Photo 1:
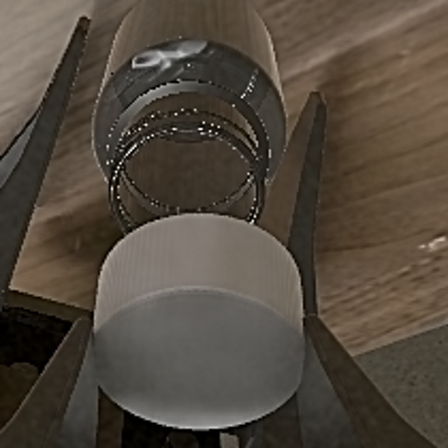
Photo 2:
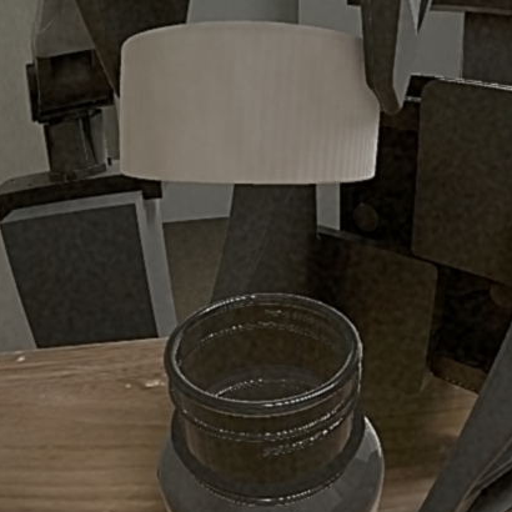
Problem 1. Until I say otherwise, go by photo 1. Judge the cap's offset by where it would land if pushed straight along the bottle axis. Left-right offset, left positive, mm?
-3 mm
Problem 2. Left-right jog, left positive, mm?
3 mm
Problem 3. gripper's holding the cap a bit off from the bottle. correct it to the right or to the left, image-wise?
to the left
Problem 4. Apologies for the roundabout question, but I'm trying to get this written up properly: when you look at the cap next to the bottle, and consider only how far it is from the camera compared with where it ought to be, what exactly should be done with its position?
Move it closer to the camera
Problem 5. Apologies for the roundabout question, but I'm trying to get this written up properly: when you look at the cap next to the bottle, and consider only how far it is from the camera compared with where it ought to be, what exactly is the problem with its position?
It's too far from the camera
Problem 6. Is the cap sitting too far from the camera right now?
Yes
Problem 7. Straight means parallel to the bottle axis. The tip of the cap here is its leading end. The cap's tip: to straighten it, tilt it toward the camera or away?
Away, by 9°.
